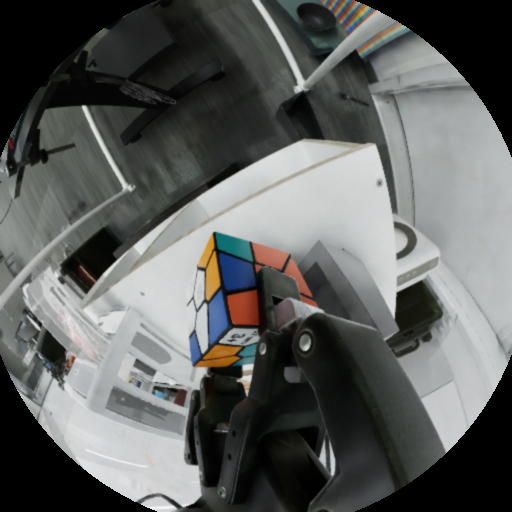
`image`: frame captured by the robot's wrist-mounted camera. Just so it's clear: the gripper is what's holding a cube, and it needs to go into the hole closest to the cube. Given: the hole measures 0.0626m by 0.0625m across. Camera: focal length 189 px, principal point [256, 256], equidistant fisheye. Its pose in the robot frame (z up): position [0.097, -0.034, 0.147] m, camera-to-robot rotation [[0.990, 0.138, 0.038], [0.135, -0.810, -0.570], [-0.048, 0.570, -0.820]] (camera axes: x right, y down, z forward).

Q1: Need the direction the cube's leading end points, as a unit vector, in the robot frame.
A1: [0.87, -0.35, -0.35]

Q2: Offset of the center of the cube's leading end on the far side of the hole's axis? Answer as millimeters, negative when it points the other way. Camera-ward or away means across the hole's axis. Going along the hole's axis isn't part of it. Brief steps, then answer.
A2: Leading end at [280, 309], hole at [307, 318]
Gap along the axis ≈ 24.2 mm
Pushed straight in, it lands at [304, 310]
Its miss has a component of 3.2 px away from the camera
Scale that way ≈ 0.97 px/mm
Offset = 3.2 / 0.97 = 3.3 mm
Final answer: 3.3

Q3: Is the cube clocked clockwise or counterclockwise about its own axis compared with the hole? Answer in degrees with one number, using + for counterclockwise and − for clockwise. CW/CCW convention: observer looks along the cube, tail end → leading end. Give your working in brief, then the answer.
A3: Across its leading end, its midline runs from [268, 278] to [295, 346]
Matched to the hole, that would run from [268, 278] to [295, 346]
So it's rolled about 0°
Final answer: 0

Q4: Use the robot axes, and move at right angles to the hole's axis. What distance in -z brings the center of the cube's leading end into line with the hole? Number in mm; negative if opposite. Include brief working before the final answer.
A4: Move down in the image ≈ 6.2 mm, along [0.07, -0.61, 0.79]
Move away from the camera ≈ -3.3 mm, along [-0.49, -0.71, -0.50]
z: 6.2 × 0.79 + -3.3 × -0.5 = 6.5 mm
Final answer: -6.5

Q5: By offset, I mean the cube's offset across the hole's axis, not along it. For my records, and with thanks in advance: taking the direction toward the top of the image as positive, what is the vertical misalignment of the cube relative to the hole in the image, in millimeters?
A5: +6.2 mm

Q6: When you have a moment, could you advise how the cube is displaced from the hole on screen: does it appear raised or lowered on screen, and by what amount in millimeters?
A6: Raised, 6.2 mm

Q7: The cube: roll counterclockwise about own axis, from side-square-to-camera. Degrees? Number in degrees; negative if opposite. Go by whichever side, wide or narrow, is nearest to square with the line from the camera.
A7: 34

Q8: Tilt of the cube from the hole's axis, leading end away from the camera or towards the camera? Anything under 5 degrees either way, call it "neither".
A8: neither

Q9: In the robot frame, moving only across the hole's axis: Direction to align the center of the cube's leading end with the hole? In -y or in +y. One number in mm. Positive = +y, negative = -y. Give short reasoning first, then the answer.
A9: Move down in the image ≈ 6.2 mm, along [0.07, -0.61, 0.79]
Move away from the camera ≈ -3.3 mm, along [-0.49, -0.71, -0.50]
y: 6.2 × -0.61 + -3.3 × -0.71 = -1.4 mm
Final answer: -1.4

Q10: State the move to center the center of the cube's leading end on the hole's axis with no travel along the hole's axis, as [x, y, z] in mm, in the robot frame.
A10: [2.1, -1.4, 6.5]

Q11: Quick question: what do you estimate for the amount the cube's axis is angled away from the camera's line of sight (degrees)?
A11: 49 degrees

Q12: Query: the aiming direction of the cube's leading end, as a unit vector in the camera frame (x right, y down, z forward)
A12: [0.83, 0.21, 0.52]

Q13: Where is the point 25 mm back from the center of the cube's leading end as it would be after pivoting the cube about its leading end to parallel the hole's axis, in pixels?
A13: [250, 307]

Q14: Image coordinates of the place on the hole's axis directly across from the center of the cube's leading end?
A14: [283, 318]
